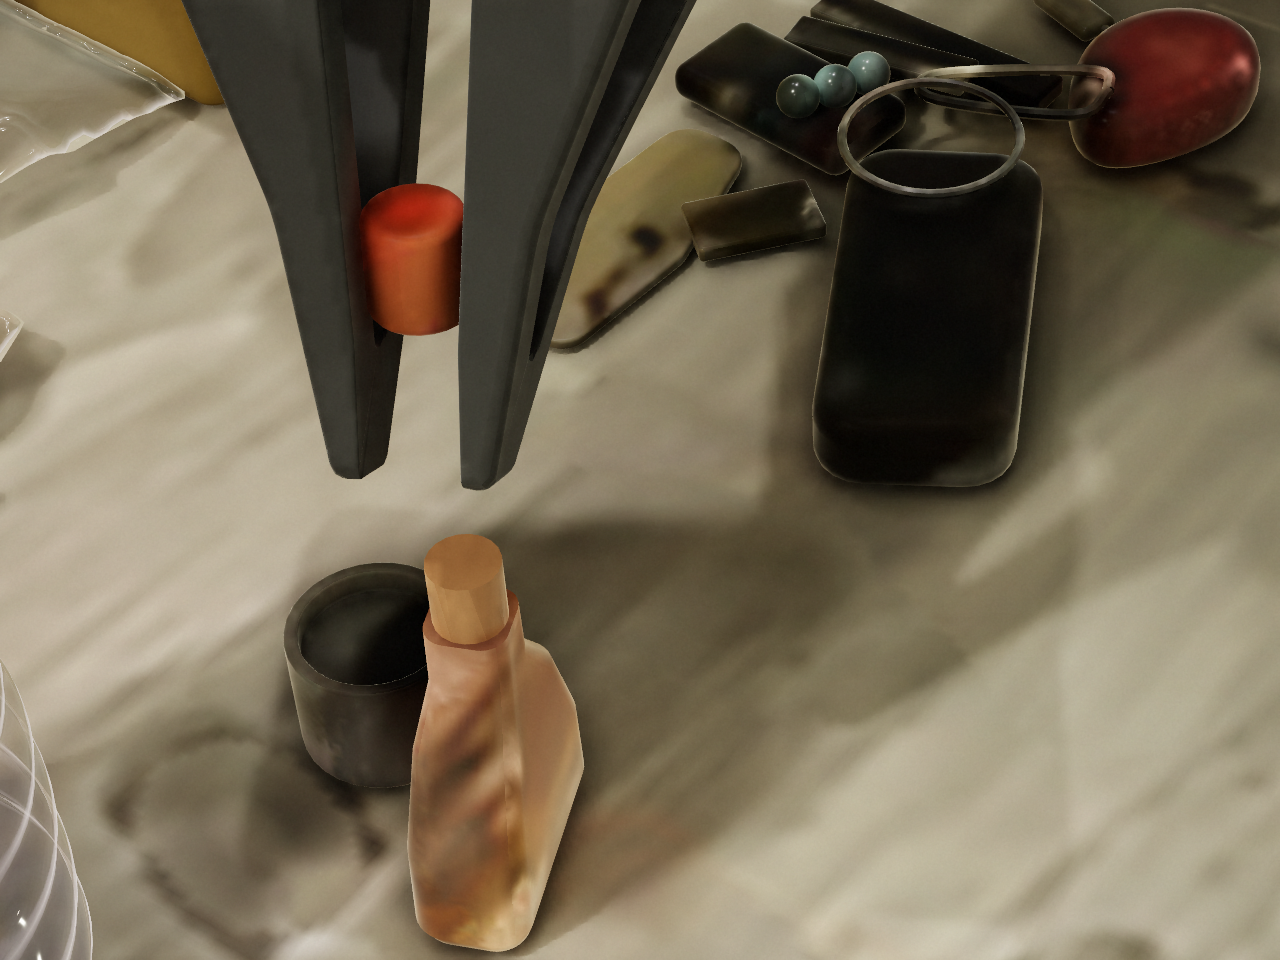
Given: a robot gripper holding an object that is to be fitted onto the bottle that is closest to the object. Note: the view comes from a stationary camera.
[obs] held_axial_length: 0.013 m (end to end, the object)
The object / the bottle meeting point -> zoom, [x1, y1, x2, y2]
[170, 210, 710, 750]
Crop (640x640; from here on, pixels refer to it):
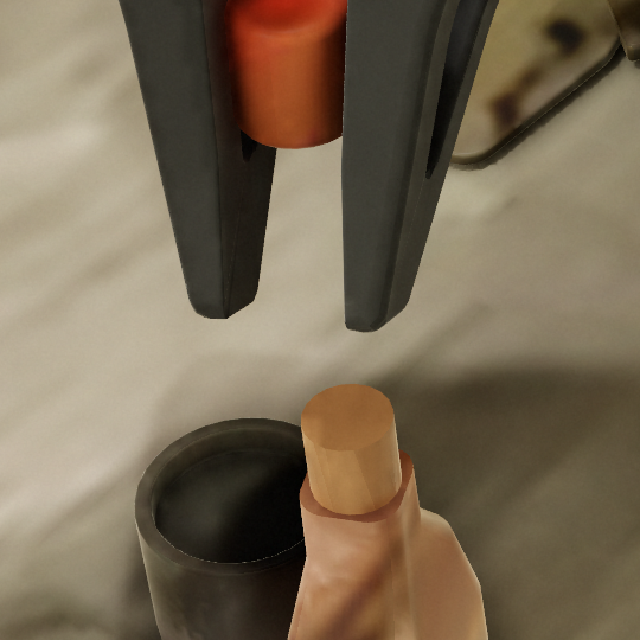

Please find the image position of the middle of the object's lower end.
(299, 114)

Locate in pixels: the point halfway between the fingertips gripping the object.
(299, 315)

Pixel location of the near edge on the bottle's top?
(352, 450)

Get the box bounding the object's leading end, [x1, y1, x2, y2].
[233, 75, 366, 155]

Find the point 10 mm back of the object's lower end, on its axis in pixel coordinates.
(290, 29)

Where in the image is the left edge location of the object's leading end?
(233, 122)

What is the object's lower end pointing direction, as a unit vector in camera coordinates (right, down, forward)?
[0.04, 0.76, 0.65]

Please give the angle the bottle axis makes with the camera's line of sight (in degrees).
44

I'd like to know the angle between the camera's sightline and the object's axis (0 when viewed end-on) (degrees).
53

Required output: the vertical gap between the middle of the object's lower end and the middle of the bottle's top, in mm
32

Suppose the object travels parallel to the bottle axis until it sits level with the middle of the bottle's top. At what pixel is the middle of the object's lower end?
(333, 351)

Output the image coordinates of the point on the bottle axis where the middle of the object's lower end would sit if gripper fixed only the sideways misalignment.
(314, 179)

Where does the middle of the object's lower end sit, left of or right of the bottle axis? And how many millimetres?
0 mm

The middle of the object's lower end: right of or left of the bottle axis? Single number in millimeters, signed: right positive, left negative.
0

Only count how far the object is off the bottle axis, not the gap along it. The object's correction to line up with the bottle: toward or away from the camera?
Toward

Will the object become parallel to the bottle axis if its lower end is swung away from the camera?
yes

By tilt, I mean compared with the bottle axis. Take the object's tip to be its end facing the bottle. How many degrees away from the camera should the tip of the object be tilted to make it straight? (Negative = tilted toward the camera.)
4°

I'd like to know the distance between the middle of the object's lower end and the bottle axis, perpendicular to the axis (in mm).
9
